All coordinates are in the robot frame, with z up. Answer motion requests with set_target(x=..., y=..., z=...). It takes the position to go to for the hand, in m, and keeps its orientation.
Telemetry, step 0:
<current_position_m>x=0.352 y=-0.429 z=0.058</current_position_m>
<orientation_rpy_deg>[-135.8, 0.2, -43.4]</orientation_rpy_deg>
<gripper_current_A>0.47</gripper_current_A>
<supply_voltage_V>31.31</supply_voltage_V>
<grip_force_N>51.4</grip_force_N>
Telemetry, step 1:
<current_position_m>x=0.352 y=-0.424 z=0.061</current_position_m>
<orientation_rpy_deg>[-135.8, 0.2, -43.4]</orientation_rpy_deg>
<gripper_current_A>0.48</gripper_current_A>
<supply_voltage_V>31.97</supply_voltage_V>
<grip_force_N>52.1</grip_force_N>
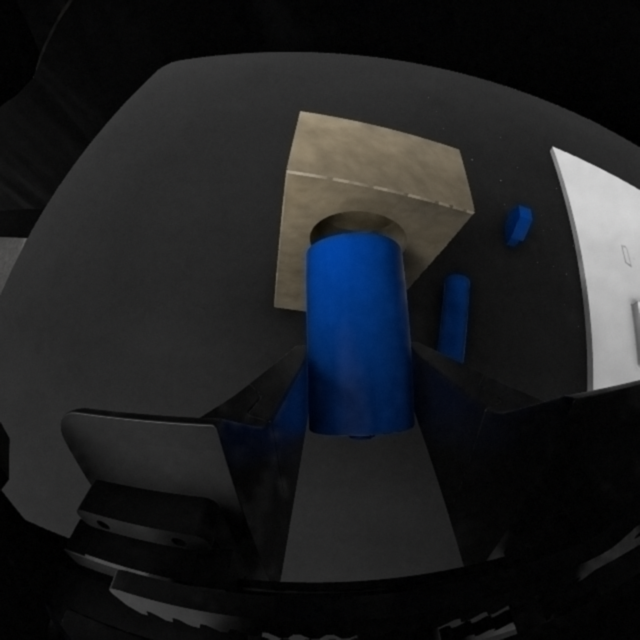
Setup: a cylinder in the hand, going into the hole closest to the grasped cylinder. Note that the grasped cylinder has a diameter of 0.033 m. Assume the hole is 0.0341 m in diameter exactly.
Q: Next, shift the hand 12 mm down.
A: set_target(x=0.352, y=-0.424, z=0.049)
